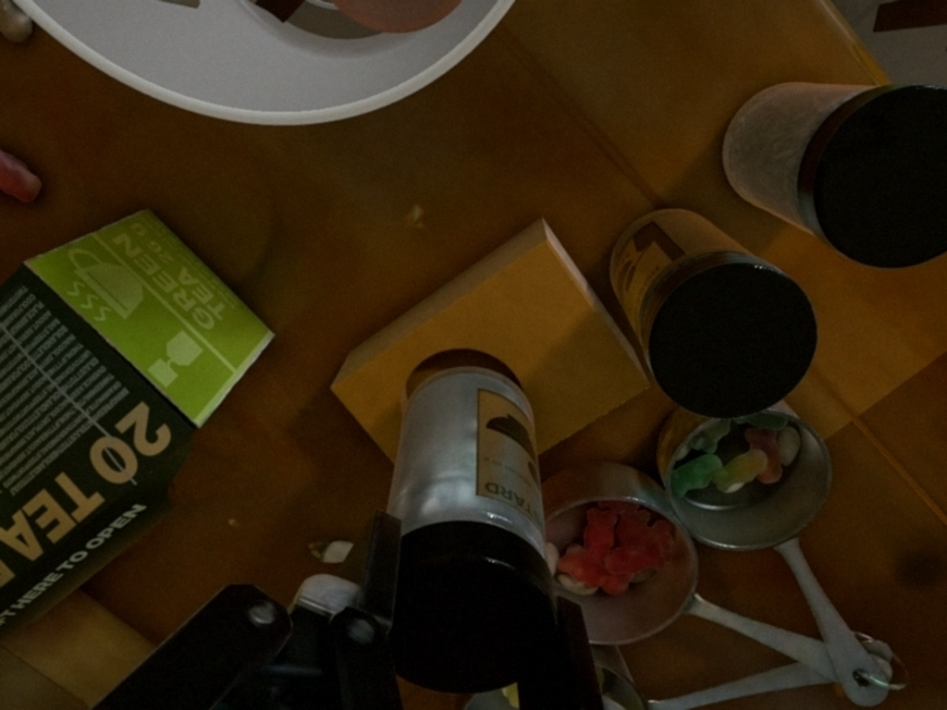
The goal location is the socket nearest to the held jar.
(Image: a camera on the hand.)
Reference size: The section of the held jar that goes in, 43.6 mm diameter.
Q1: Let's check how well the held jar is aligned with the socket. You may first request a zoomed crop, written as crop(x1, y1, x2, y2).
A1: crop(220, 270, 640, 690)
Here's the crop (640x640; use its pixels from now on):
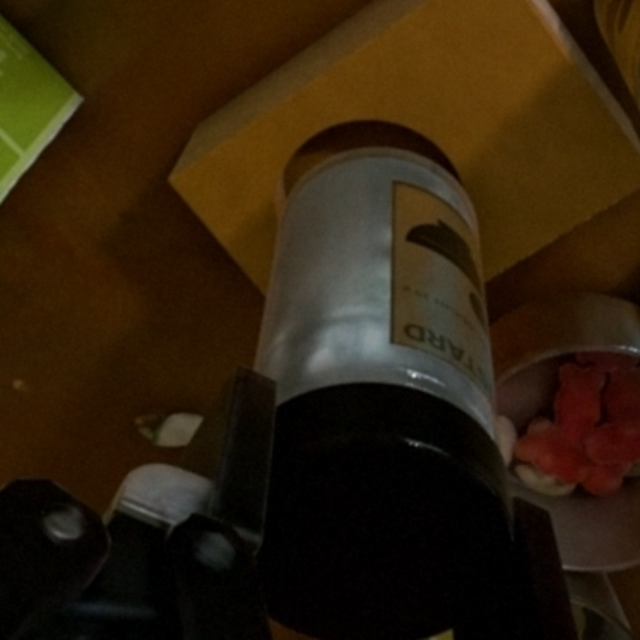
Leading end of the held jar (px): (378, 229)
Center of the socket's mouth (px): (370, 208)
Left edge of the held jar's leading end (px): (281, 220)
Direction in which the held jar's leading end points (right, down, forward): [0.01, -0.46, 0.89]
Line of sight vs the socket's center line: 25 degrees
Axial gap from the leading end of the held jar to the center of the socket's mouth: 15.7 mm
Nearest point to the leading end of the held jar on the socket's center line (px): (366, 238)
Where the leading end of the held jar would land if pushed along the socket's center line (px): (381, 200)
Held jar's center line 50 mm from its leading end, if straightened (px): (365, 350)

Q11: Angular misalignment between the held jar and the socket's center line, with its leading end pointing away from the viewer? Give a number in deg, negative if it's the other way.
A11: -7

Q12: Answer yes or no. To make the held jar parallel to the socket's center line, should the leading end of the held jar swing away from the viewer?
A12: Yes

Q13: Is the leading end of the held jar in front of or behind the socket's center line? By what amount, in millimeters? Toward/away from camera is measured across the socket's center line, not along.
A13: In front, 2.5 mm

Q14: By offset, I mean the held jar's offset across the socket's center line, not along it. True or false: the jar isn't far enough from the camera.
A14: True

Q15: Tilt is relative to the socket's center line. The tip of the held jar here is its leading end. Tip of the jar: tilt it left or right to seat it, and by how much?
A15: Right by 2°

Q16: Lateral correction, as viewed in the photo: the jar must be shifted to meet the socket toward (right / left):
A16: Left
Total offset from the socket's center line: 3.5 mm
